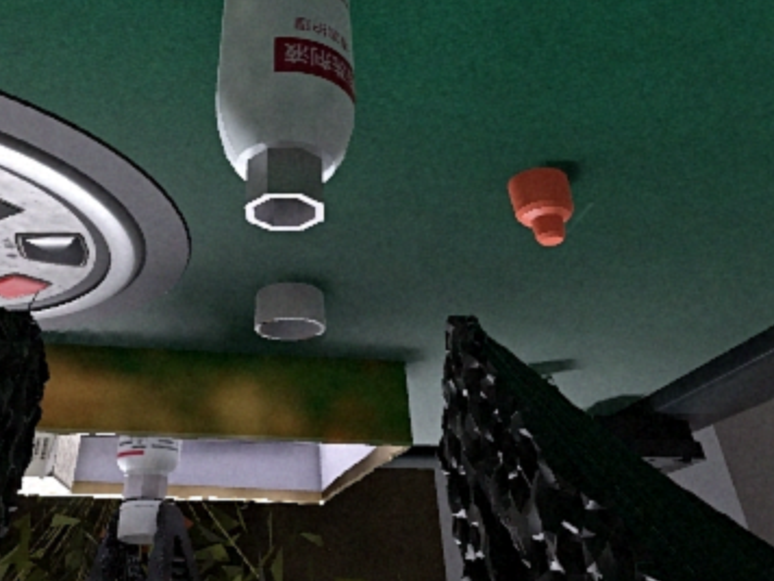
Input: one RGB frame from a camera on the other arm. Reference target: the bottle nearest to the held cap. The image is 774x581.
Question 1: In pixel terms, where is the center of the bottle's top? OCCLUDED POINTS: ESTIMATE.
[143, 499]
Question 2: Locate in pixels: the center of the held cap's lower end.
[148, 506]
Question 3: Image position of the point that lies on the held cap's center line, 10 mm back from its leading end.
[145, 527]
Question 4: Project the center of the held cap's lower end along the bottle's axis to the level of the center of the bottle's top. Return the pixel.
[148, 499]
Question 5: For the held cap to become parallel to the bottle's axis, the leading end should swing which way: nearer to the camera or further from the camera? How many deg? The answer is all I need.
6° nearer
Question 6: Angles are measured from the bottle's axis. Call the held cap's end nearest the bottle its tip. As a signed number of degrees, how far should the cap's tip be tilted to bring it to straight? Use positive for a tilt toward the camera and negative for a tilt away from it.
+6°
